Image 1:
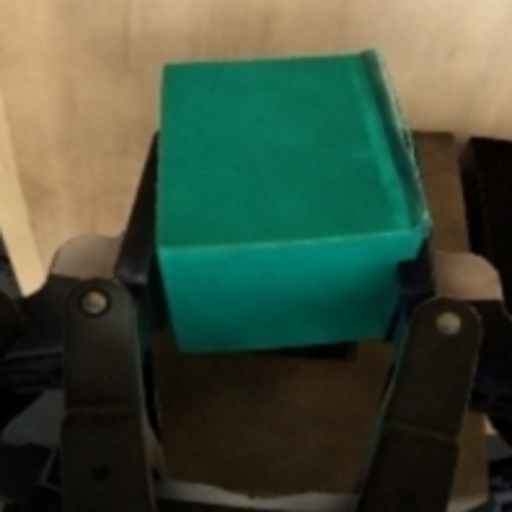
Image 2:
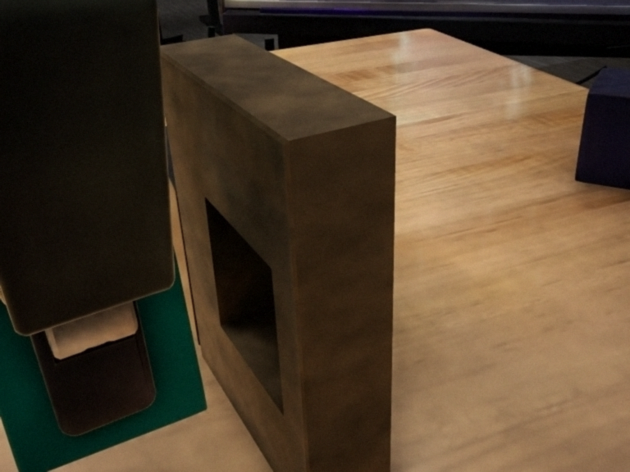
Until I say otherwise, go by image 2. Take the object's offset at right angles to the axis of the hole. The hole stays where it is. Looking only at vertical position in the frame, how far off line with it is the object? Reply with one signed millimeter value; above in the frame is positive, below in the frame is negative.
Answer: +6.9 mm
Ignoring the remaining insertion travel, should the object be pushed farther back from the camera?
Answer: Yes.
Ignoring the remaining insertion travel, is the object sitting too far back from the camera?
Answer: No.
